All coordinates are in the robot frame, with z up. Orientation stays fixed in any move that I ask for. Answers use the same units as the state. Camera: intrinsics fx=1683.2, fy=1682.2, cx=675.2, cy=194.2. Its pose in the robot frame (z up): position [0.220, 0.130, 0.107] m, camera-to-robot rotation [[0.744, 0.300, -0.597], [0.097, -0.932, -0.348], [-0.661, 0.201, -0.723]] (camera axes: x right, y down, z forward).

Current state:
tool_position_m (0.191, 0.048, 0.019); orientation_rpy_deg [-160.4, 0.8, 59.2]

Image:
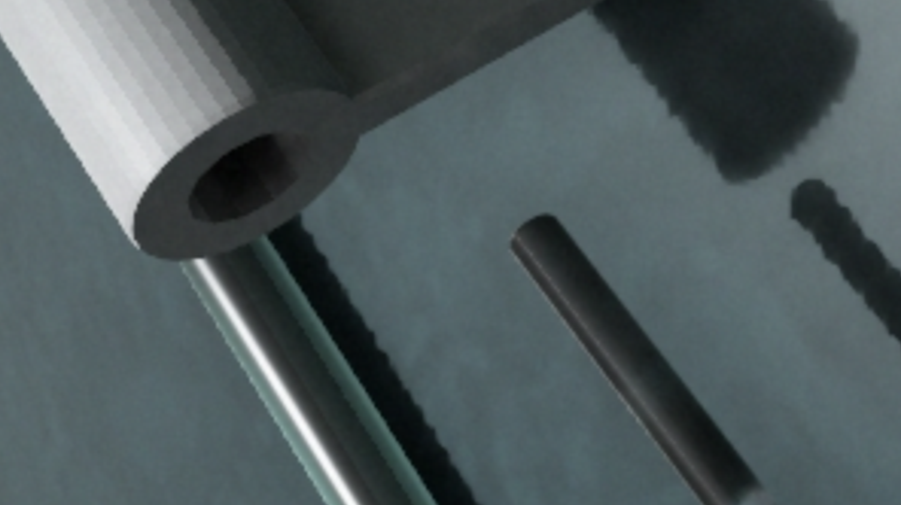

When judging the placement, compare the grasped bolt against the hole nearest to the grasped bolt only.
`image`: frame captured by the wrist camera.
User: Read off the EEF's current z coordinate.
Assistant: 0.019
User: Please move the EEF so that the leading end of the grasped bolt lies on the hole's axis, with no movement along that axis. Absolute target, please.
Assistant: (0.191, 0.048, 0.038)
